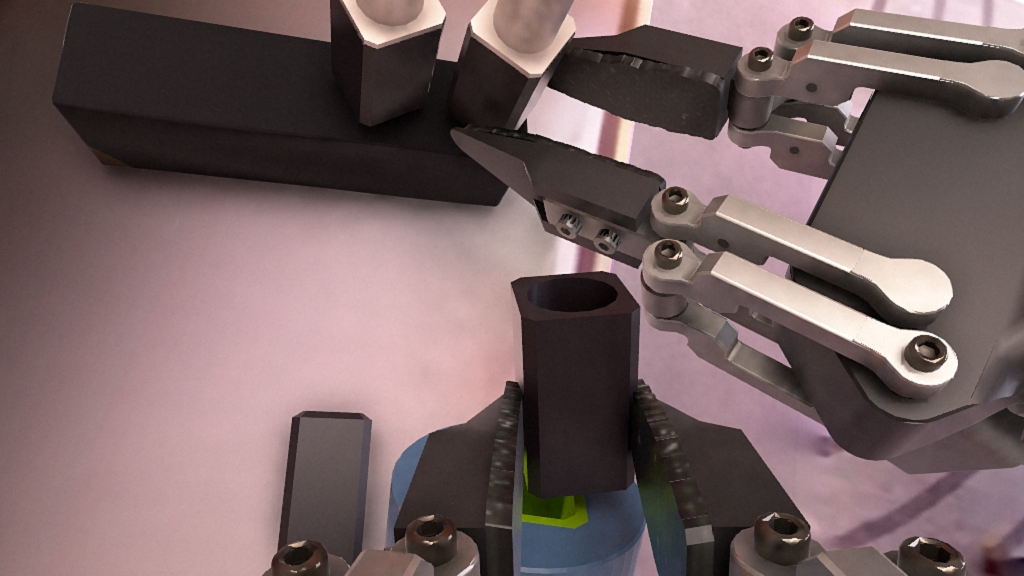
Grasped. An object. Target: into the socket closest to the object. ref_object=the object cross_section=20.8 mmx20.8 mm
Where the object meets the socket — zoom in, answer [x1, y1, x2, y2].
[370, 176, 770, 576]
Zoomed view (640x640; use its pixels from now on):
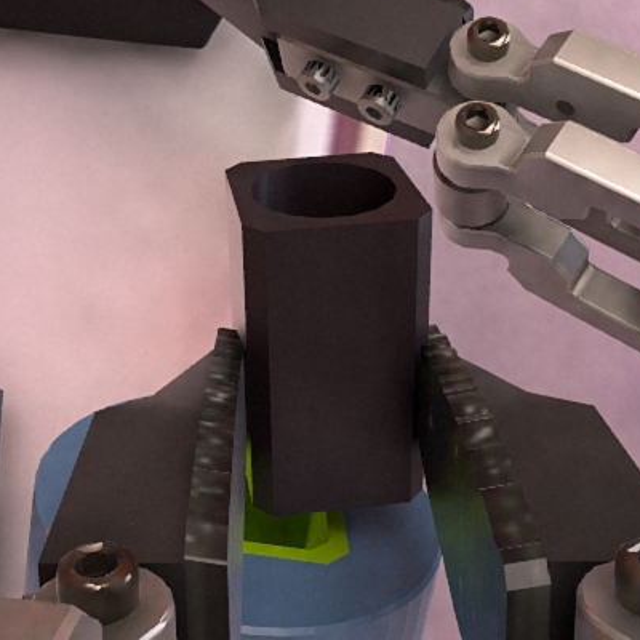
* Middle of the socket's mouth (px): [240, 488]
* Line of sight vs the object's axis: 53°
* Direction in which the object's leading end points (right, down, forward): [0.04, 0.93, 0.37]
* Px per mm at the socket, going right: 7.7
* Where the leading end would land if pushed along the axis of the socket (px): [318, 504]
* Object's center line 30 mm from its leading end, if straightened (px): [365, 249]

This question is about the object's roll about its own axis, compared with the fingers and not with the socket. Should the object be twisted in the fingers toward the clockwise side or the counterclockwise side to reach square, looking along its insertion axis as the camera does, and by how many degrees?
the clockwise side, 8 degrees

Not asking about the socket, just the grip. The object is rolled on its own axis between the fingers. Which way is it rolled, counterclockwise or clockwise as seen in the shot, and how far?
Counterclockwise, 8°

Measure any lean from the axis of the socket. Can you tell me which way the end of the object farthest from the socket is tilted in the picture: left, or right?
Left

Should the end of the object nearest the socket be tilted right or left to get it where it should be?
left

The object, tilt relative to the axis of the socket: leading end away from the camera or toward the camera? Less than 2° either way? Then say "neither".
Away

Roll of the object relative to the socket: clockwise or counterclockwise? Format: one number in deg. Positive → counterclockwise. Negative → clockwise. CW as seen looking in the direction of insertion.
8

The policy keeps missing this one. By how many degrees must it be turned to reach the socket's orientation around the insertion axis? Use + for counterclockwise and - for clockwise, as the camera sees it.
-8°
